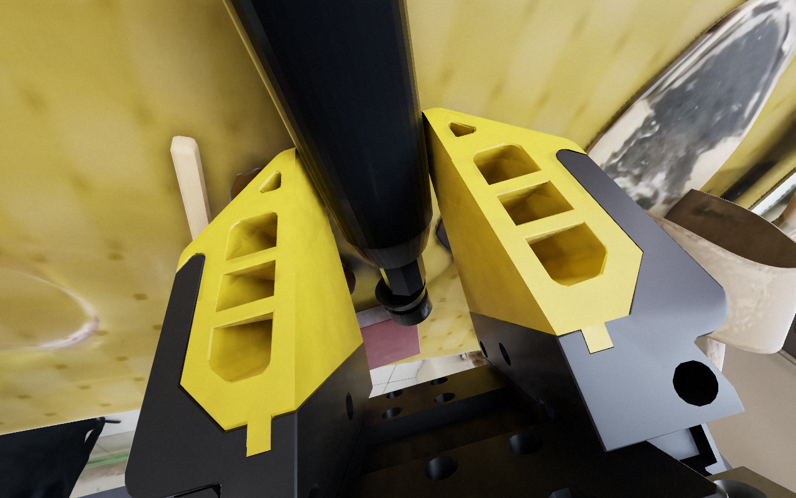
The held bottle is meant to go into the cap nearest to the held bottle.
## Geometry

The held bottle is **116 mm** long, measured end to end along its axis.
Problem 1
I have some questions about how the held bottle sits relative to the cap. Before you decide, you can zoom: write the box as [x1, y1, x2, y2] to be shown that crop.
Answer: [290, 130, 480, 320]
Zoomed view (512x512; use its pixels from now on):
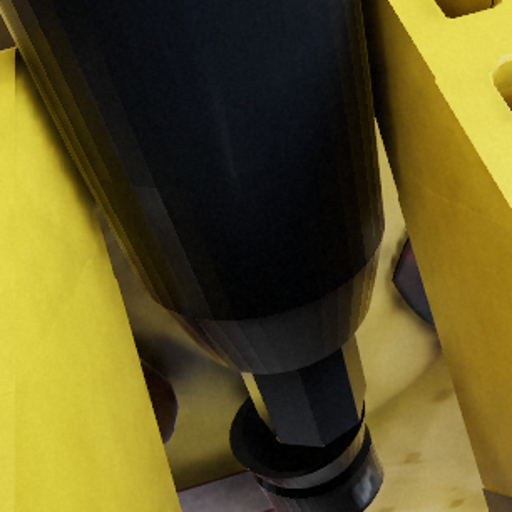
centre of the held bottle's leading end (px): (312, 401)
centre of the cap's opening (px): (297, 420)
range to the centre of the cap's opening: 13.6 cm
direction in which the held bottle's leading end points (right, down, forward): [0.20, 0.67, 0.72]
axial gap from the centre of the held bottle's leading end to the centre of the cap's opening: 10 mm
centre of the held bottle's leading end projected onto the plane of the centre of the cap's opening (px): (326, 433)
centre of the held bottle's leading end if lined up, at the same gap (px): (281, 389)

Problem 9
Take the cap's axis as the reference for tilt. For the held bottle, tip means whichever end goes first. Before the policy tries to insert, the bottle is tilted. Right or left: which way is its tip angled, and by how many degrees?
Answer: Left, 4 degrees

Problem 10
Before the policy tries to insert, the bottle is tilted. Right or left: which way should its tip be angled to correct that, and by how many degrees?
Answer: Right, 4 degrees

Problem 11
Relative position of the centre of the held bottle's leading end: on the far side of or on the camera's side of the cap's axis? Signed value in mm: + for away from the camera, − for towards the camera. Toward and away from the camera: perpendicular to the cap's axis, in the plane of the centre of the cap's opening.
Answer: -5

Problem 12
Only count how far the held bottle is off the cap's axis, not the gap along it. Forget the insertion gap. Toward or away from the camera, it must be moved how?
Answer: Away from the camera
